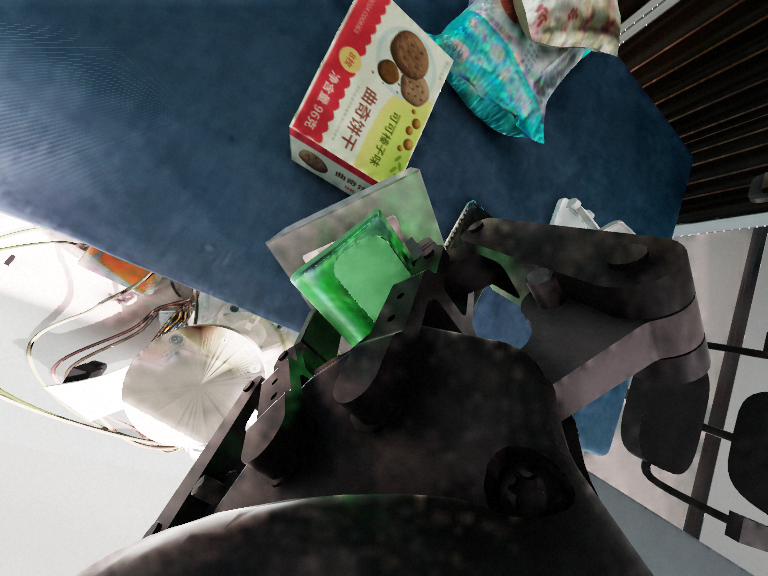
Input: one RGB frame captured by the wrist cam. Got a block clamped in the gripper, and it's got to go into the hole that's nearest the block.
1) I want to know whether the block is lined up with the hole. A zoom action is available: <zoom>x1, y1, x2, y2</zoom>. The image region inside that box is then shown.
<zoom>240, 130, 490, 380</zoom>
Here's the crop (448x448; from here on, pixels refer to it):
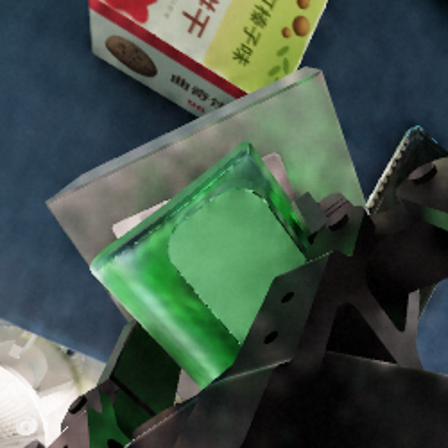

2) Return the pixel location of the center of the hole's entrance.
(234, 273)

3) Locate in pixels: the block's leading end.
(233, 275)

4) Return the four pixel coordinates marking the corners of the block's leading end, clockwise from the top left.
(102, 250), (247, 138), (359, 298), (223, 385)

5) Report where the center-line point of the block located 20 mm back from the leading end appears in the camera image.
(231, 297)

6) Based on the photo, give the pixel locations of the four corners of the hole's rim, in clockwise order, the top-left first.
(110, 226), (277, 150), (344, 314), (201, 368)

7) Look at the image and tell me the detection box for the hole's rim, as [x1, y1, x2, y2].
[110, 150, 344, 368]

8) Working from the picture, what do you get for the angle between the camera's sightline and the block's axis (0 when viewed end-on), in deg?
20.1

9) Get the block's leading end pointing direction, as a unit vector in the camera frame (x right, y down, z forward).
[-0.01, -0.36, 0.93]

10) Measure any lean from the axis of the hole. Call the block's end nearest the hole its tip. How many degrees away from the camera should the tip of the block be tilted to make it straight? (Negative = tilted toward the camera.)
-6.7°

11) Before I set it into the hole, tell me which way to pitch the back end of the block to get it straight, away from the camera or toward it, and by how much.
Away from the camera by 6.7°

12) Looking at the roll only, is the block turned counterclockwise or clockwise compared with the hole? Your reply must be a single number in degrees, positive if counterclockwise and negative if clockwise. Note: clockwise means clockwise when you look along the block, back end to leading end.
12.2

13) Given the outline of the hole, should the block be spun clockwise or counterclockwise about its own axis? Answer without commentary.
Clockwise

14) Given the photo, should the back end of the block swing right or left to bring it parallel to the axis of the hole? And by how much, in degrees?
1.5° right

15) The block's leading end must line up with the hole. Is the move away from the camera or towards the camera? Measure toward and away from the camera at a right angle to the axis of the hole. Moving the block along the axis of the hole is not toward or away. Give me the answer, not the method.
Away

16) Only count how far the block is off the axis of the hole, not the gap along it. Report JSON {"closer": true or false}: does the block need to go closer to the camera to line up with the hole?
{"closer": false}
